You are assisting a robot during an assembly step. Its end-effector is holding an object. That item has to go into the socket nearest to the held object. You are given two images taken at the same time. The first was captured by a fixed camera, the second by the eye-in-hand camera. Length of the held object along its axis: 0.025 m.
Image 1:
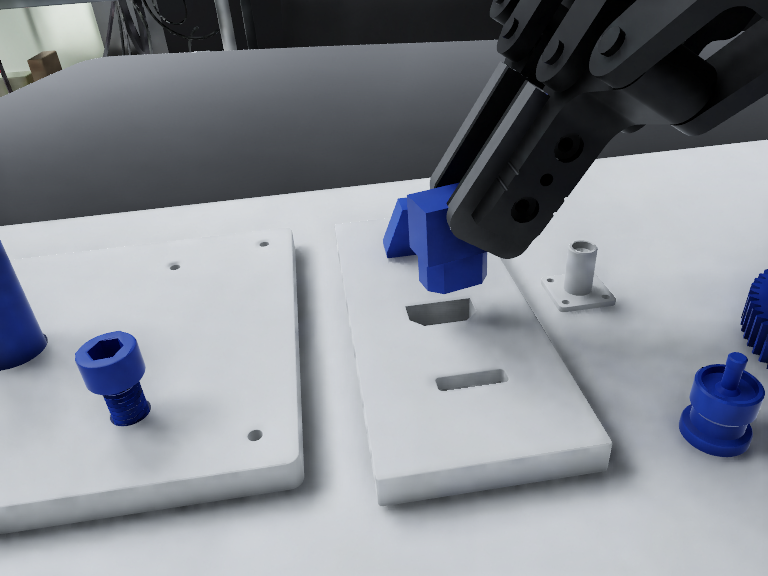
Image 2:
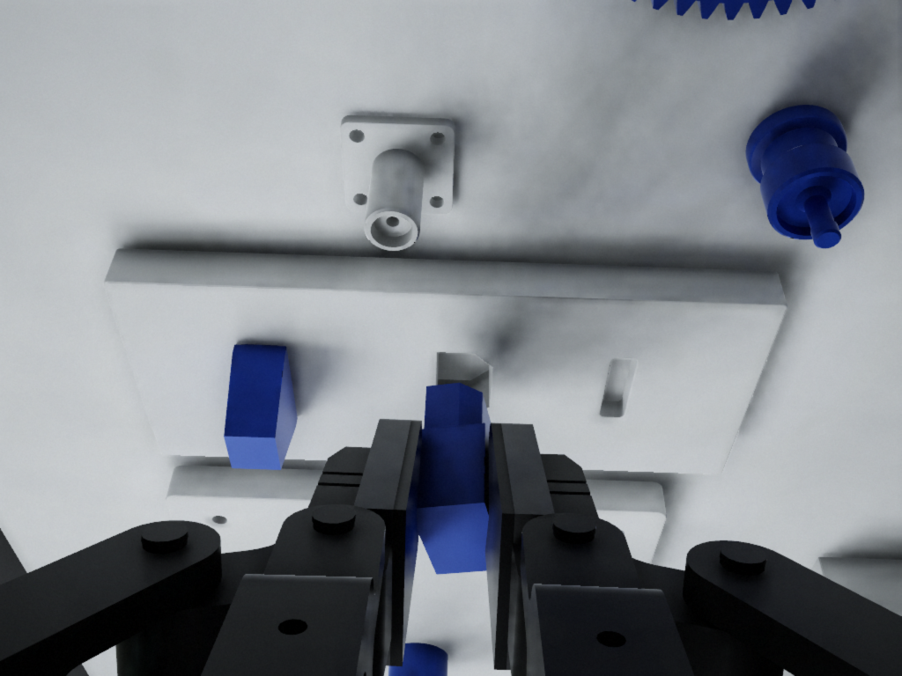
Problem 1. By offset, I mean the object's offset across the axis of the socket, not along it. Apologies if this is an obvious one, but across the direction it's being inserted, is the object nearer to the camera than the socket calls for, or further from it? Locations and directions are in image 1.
further

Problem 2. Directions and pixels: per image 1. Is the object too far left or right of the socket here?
right
